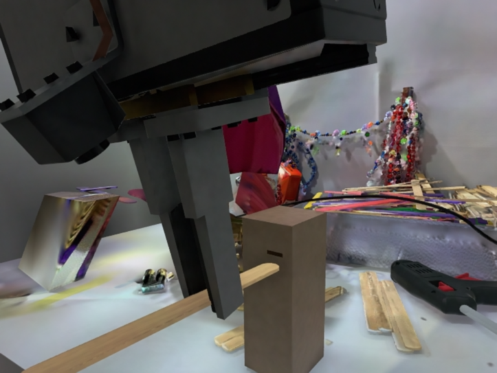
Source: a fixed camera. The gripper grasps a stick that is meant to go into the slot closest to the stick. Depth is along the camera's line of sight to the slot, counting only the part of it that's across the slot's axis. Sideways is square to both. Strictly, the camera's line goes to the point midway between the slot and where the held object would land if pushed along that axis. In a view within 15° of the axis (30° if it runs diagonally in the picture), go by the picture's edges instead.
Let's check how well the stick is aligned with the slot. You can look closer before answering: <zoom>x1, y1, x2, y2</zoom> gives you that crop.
<zoom>210, 200, 330, 320</zoom>
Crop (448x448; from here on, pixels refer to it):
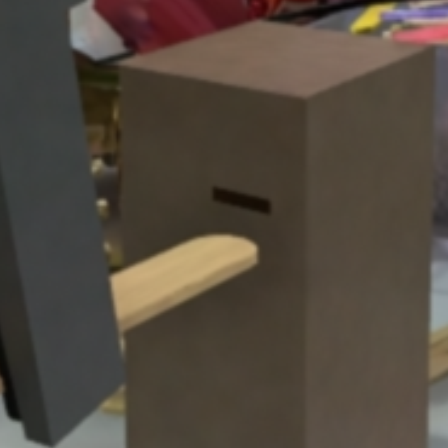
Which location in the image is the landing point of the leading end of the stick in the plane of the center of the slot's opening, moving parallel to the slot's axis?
(298, 212)
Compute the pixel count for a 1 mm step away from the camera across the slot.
4.8
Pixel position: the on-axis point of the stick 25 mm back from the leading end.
(134, 293)
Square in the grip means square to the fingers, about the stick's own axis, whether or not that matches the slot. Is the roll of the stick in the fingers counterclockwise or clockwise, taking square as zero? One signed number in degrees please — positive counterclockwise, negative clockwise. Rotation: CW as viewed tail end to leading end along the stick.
-3
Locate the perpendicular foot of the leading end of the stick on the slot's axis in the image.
(182, 228)
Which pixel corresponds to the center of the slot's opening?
(240, 200)
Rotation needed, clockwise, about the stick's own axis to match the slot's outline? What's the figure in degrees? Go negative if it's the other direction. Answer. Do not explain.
+2
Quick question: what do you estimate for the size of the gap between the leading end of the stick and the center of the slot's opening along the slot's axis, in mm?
15.8 mm
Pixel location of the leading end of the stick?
(241, 242)
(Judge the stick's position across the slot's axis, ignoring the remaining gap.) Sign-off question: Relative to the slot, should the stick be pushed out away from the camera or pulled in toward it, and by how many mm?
Out away from the camera, 9.4 mm
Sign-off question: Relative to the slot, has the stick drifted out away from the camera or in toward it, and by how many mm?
In toward the camera, 9.4 mm
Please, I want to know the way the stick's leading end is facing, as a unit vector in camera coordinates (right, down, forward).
[0.63, -0.09, 0.77]
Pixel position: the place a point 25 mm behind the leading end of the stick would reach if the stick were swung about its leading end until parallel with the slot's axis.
(134, 299)
